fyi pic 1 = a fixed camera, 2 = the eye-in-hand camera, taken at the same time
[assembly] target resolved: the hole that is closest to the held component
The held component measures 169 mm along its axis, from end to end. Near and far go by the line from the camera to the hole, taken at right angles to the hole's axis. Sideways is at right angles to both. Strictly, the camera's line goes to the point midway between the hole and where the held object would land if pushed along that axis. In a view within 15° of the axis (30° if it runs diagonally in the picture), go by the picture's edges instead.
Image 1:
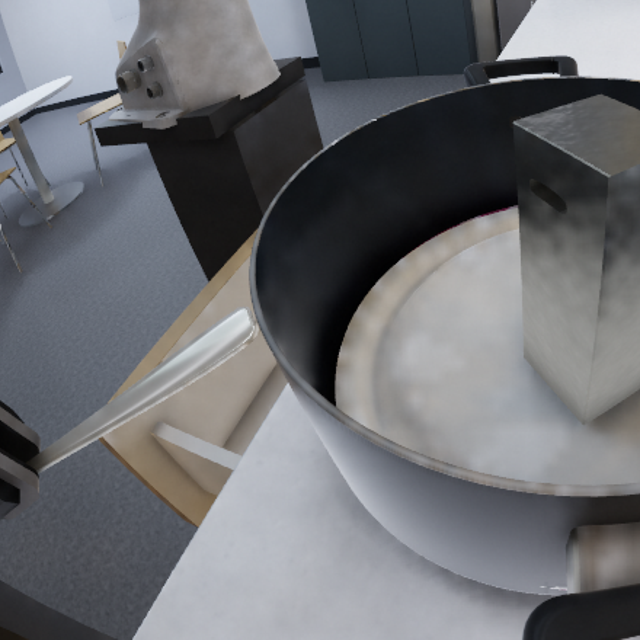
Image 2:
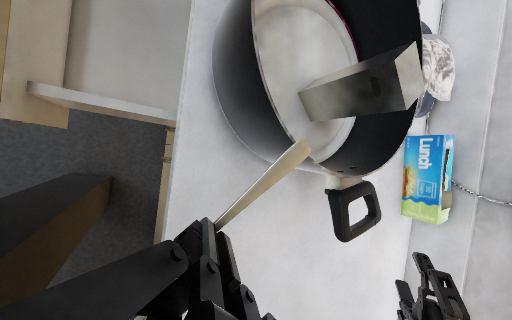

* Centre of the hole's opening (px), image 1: (547, 195)
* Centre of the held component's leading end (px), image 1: (253, 317)
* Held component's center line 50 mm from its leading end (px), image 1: (110, 415)
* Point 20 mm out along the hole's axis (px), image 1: (488, 219)
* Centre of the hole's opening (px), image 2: (375, 86)
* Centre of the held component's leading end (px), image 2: (307, 144)
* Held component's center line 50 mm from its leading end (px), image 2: (254, 193)
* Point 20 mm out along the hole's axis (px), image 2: (363, 98)
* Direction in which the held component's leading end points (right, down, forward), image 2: [0.74, -0.65, 0.13]
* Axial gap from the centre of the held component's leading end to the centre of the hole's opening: 88 mm
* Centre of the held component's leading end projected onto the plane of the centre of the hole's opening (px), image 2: (371, 85)
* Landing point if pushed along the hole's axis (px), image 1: (543, 200)

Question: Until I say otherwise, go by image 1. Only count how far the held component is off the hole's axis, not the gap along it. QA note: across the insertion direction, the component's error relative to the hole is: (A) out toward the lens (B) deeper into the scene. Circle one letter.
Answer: B

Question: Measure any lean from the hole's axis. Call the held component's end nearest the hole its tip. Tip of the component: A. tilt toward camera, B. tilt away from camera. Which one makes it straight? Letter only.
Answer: B

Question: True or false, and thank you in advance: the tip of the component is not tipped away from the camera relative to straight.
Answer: True

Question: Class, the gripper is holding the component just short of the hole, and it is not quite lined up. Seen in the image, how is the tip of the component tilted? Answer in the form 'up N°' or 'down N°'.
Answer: up 12°

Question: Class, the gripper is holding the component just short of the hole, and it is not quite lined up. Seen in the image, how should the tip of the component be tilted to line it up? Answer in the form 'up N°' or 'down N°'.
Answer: down 12°
